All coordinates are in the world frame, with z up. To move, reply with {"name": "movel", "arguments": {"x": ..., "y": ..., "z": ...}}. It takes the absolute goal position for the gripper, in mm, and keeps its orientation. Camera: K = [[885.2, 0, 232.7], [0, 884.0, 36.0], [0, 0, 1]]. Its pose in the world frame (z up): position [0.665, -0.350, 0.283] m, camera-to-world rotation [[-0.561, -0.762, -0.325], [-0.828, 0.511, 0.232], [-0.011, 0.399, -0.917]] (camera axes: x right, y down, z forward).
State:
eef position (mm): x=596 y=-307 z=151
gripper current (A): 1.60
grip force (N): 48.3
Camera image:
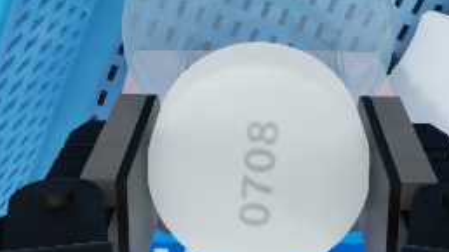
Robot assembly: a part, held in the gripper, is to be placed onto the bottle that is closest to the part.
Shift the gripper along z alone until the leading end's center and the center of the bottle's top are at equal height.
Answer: {"name": "movel", "arguments": {"x": 596, "y": -307, "z": 145}}

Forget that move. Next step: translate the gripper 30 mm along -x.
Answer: {"name": "movel", "arguments": {"x": 566, "y": -307, "z": 151}}
